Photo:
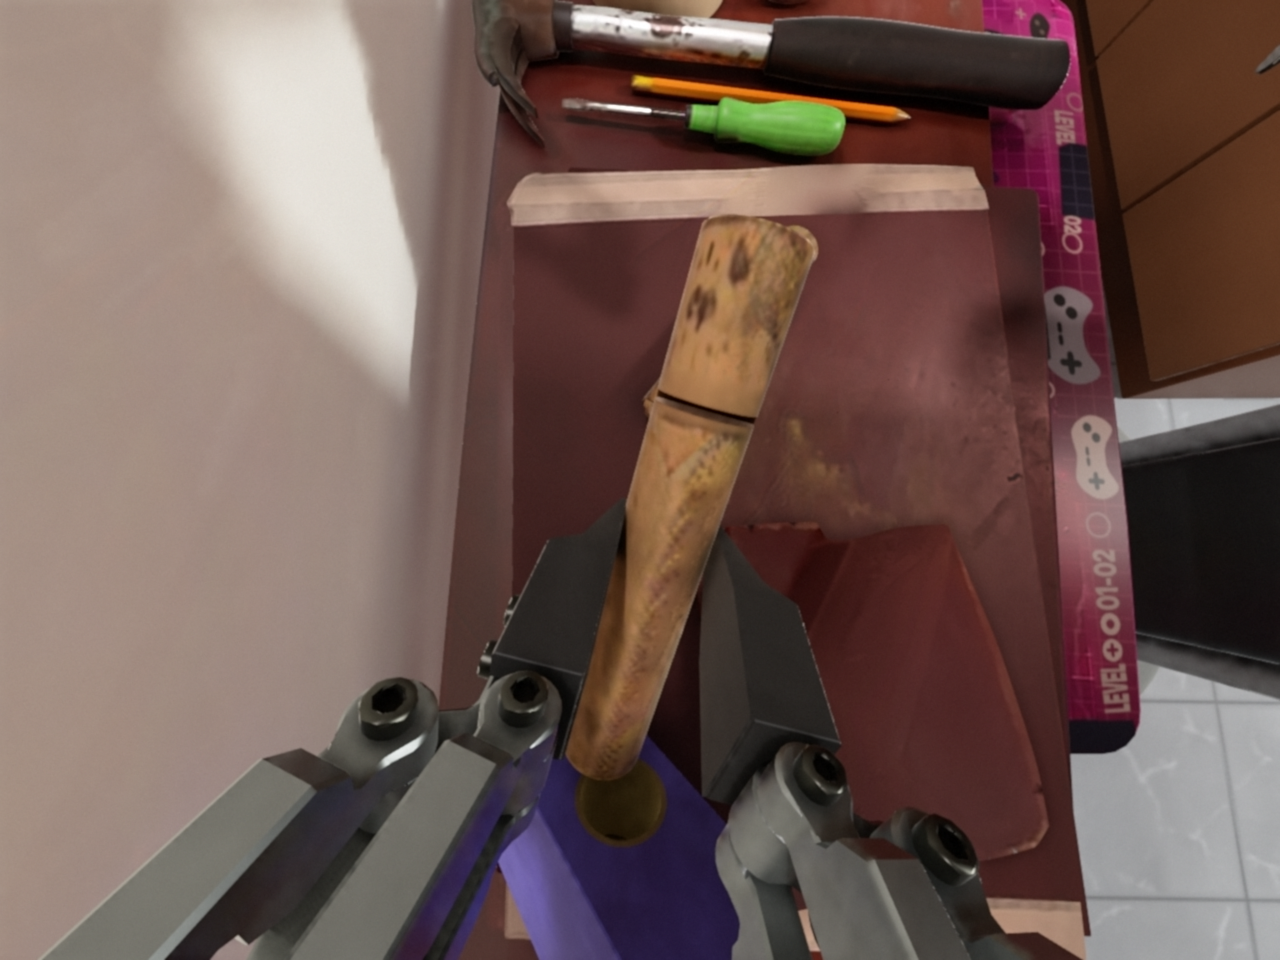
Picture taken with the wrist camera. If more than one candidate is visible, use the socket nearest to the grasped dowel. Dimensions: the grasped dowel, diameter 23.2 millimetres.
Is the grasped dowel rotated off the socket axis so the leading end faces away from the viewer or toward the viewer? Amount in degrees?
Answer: 1° away

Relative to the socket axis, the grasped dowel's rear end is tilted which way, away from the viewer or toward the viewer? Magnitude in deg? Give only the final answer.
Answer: 1° toward

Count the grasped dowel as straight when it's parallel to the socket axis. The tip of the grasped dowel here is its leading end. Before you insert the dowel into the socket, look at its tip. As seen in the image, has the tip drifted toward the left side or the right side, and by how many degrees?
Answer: The left side, 8 degrees

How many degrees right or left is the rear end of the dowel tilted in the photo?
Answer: 8° right.

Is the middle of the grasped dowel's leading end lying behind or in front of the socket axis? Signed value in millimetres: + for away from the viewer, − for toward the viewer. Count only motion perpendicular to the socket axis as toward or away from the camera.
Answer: 1.4

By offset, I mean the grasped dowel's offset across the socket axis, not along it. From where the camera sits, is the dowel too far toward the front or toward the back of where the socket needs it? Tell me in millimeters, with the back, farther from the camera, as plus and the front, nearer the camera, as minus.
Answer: +1.4 mm

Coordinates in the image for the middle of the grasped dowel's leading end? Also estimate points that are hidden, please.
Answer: [601, 743]

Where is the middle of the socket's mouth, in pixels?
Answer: [621, 795]

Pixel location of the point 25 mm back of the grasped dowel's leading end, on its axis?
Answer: [621, 678]

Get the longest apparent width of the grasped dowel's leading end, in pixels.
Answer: 78

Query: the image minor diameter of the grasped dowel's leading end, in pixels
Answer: 68

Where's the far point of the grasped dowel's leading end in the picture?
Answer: [606, 712]

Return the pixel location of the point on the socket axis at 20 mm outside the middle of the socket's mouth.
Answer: [627, 746]

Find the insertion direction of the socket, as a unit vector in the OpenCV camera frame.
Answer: [-0.11, 0.95, 0.29]

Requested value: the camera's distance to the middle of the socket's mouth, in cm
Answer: 16.4 cm

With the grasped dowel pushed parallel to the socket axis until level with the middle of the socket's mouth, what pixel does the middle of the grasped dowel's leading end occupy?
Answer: [596, 788]
